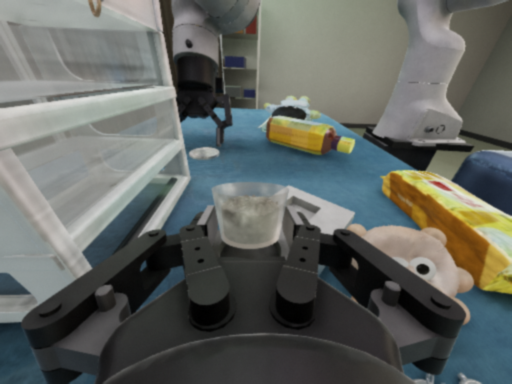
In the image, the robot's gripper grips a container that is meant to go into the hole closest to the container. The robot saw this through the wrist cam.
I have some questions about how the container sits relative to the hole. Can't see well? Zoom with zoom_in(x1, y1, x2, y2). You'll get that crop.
zoom_in(190, 140, 350, 300)
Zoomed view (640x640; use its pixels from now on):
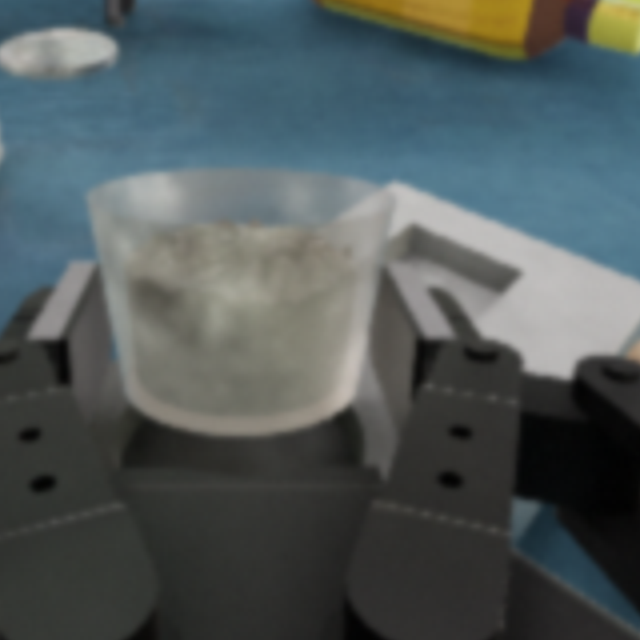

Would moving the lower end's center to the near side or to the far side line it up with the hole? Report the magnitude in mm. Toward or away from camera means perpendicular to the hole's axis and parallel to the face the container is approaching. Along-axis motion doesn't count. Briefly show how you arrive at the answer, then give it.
Lower end at (240, 384), hole at (240, 435)
Gap along the axis ≈ 8.3 mm
Pushed straight in, it lands at (240, 412)
Its miss has a component of 22.6 px to the far side
Scale that way ≈ 3.66 px/mm
Offset = 22.6 / 3.66 = 6.2 mm
Final answer: Near side, 6.2 mm

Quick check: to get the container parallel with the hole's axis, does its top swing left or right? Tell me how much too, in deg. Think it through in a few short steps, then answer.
Lower end at (240, 384)
30 mm back along its center line: (241, 243)
If it were straight, that would be at (243, 265)
The difference has a component of 3.0 px left
At about 5.21 px/mm, that's 3.0 / 5.21 = 0.6 mm
Its top leans asin(0.6 / 30) = 1° that way, so its lower end points right
Final answer: Right, 1°

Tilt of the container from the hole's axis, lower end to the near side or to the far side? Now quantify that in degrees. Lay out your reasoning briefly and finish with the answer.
Lower end at (240, 384)
30 mm back along its center line: (241, 243)
If it were straight, that would be at (243, 265)
The difference has a component of 30.2 px to the far side
At about 2.99 px/mm, that's 30.2 / 2.99 = 10.1 mm
Its top leans asin(10.1 / 30) = 20° that way, so its lower end points to the near side
Final answer: Near side, 20°

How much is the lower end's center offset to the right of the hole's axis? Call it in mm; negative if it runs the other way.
-0.2

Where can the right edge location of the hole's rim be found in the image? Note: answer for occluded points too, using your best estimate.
(364, 437)

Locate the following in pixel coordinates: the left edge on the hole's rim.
(115, 432)

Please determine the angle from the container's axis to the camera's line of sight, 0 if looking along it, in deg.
65°

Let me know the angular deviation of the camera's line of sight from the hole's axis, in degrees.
42°

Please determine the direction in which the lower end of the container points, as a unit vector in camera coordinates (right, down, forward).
[-0.01, 0.98, 0.21]
